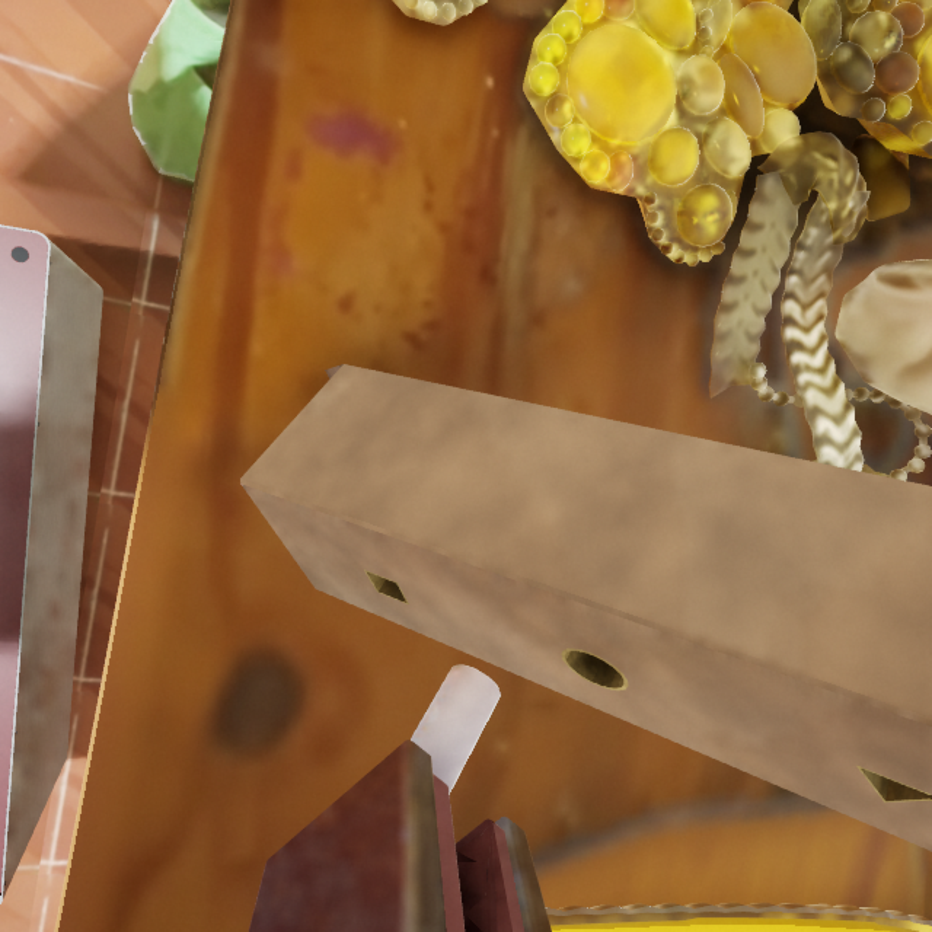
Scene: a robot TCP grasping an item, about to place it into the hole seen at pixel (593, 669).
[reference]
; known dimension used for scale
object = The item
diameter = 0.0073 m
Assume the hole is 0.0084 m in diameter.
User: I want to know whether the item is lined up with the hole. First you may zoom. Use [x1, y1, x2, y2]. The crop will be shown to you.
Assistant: [330, 480, 740, 890]
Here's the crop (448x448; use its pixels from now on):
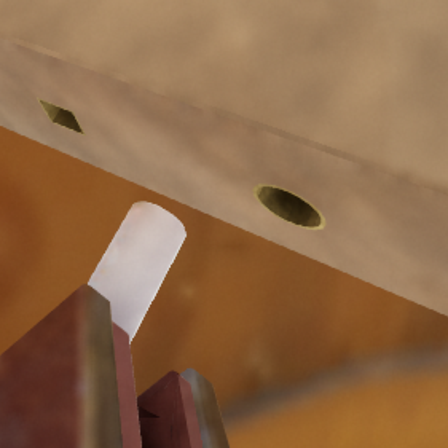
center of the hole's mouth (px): [288, 207]
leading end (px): [161, 216]
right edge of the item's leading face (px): [188, 232]
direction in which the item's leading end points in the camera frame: [0.49, -0.71, 0.51]
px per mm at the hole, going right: 8.6
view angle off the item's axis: 73°
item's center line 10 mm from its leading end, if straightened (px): [119, 293]
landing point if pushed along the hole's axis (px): [193, 158]
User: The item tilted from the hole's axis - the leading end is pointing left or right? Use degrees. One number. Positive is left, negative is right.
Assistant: 0
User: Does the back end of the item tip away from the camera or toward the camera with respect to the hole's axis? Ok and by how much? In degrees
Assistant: 0°
